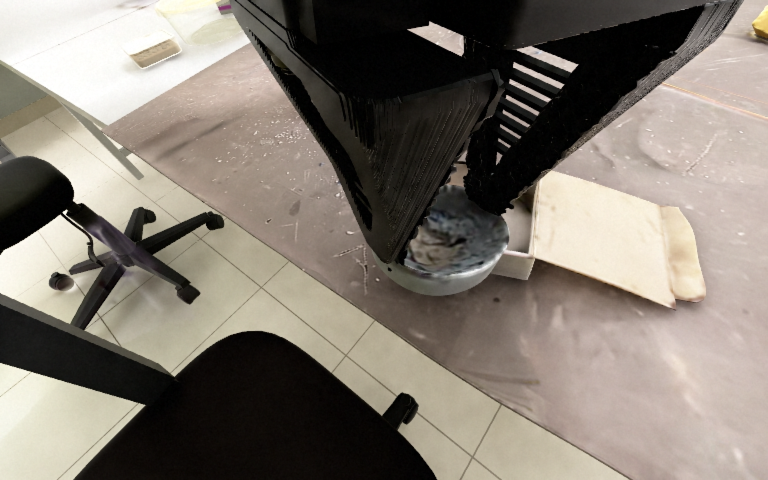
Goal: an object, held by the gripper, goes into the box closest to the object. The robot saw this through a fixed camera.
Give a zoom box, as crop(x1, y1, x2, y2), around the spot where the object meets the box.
crop(190, 40, 620, 470)
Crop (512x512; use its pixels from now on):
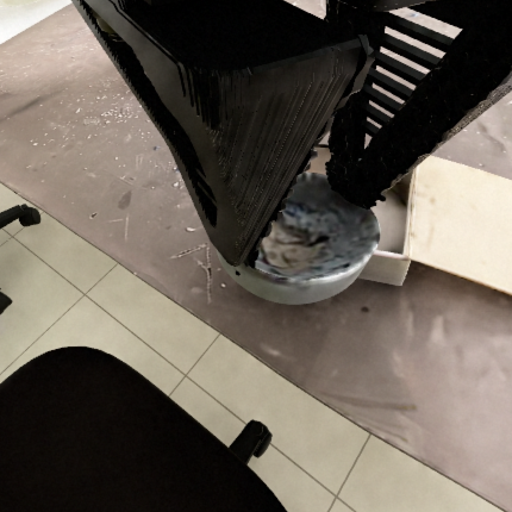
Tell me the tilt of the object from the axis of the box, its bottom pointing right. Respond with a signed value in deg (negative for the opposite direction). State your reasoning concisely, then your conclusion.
Bottom at [289, 248]
10 mm back along its center line: [292, 226]
If it were straight, that would be at [287, 229]
The difference has a component of 4.6 px right
At about 3.19 px/mm, that's 4.6 / 3.19 = 1.4 mm
Its back end leans asin(1.4 / 10) = 8° that way, so its bottom points left
Answer: -8
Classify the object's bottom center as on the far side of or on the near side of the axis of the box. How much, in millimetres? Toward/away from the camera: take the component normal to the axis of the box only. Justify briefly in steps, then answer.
Bottom at [289, 248], box at [341, 191]
Gap along the axis ≈ 5.0 mm
Pushed straight in, it lands at [290, 256]
Its miss has a component of 65.5 px to the near side
Scale that way ≈ 2.13 px/mm
Offset = 65.5 / 2.13 = 30.8 mm
Answer: 30.8 mm to the near side
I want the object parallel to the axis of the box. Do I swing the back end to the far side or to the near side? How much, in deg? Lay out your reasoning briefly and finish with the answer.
Bottom at [289, 248]
10 mm back along its center line: [292, 226]
If it were straight, that would be at [287, 229]
The difference has a component of 3.0 px to the far side
At about 2.48 px/mm, that's 3.0 / 2.48 = 1.2 mm
Its back end leans asin(1.2 / 10) = 7° that way, so its bottom points to the near side
Answer: 7 deg to the near side
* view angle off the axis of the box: 44 deg
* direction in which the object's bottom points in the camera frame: [0.00, 0.69, 0.73]
